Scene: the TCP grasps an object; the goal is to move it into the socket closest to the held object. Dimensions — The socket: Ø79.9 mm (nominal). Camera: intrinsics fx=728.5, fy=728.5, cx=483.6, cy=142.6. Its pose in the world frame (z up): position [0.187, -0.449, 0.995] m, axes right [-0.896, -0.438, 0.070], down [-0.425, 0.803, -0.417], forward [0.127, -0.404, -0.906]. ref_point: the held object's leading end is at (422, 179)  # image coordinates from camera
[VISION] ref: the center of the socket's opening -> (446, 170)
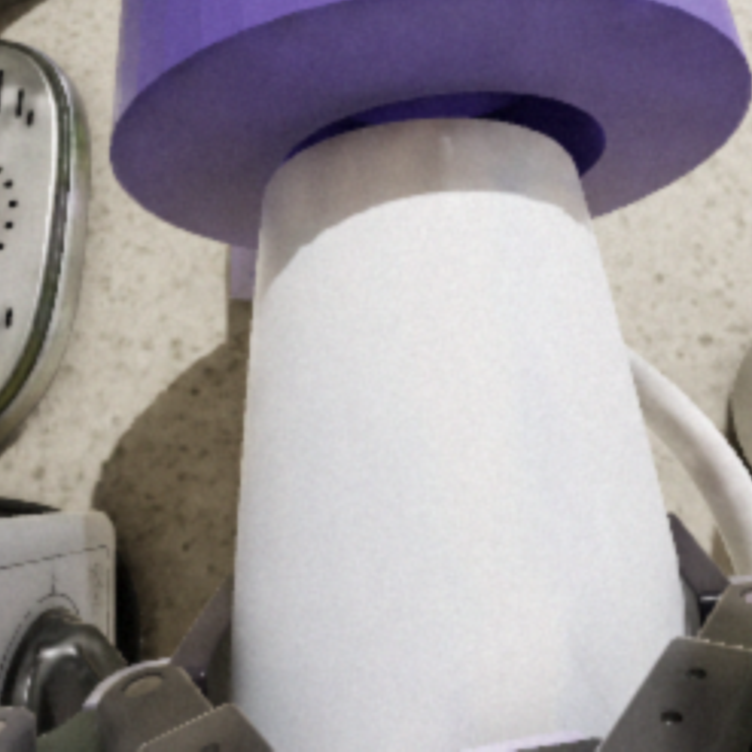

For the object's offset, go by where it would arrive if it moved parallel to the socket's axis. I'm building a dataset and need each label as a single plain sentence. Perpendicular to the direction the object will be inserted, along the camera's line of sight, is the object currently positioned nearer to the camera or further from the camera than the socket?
It is positioned nearer to the camera.
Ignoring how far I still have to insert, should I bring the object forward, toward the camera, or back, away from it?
I should bring it back.
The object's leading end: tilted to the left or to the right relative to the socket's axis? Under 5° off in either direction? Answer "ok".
ok
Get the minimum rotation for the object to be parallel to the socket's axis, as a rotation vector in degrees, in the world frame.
[0, 0, 1]
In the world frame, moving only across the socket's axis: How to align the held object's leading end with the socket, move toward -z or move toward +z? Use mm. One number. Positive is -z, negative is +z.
6.7
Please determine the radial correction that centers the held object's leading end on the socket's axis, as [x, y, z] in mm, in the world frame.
[-5.3, -3.6, -6.7]
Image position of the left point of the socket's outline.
(283, 190)
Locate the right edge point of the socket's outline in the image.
(603, 151)
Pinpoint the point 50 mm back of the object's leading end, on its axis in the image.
(443, 401)
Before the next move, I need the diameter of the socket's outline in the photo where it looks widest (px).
328 px
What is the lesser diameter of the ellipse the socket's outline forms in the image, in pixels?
126 px
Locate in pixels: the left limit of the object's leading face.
(274, 195)
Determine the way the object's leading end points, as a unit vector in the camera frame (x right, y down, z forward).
[-0.12, -0.91, 0.41]
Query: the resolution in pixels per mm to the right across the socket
4.0
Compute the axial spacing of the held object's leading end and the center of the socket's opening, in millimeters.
4.5 mm
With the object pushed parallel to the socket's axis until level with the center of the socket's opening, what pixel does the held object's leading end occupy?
(420, 162)
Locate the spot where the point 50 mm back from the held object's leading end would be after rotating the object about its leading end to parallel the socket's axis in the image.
(447, 401)
